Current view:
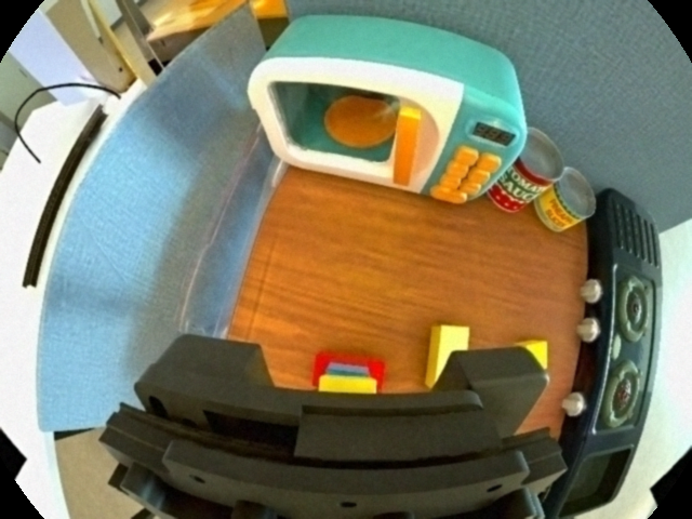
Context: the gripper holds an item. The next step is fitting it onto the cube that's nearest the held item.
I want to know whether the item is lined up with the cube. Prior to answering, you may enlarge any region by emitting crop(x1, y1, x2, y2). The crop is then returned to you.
crop(280, 340, 390, 450)
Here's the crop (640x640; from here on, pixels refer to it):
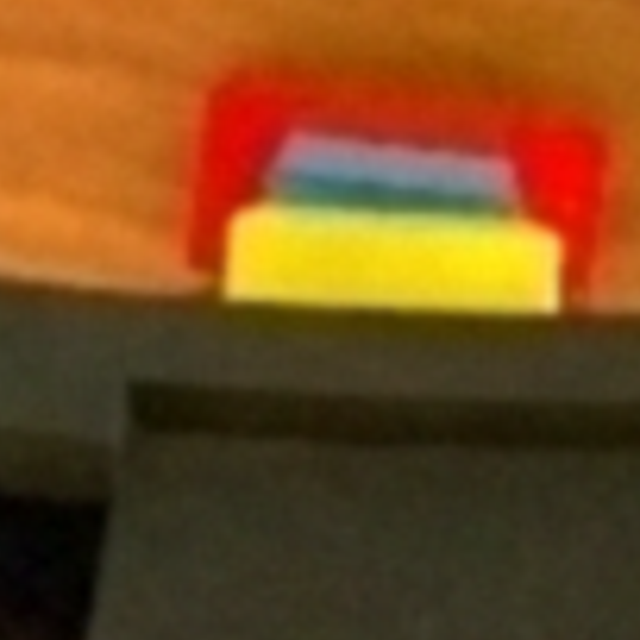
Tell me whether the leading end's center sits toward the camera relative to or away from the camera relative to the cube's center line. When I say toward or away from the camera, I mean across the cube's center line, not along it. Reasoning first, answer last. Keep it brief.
Leading end at (383, 341), cube at (377, 306)
Gap along the axis ≈ 8.7 mm
Pushed straight on, it lands at (385, 321)
Its miss has a component of 14.4 px away from the camera
Scale that way ≈ 8.25 px/mm
Offset = 14.4 / 8.25 = 1.7 mm
Final answer: away
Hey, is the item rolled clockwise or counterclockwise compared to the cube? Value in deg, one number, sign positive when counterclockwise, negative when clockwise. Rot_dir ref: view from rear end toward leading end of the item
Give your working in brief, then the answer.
Across its leading end, its midline runs from (241, 331) to (526, 348)
Matched to the cube, that would run from (242, 321) to (525, 358)
So it's rolled about 4° counterclockwise
Final answer: 4
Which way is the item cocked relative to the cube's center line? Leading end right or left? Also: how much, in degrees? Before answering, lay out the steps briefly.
Leading end at (383, 341)
10 mm back along its center line: (384, 352)
If it were straight, that would be at (382, 368)
The difference has a component of 1.2 px right
At about 9.9 px/mm, that's 1.2 / 9.9 = 0.1 mm
Its rear end leans asin(0.1 / 10) = 1° that way, so its leading end points left
Final answer: 1° left
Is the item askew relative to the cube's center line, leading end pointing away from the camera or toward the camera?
away
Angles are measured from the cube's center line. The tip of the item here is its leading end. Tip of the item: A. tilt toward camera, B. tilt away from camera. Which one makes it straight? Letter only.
A
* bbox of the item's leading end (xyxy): [232, 203, 534, 474]
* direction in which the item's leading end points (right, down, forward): [-0.01, 0.38, 0.92]
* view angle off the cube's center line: 15°
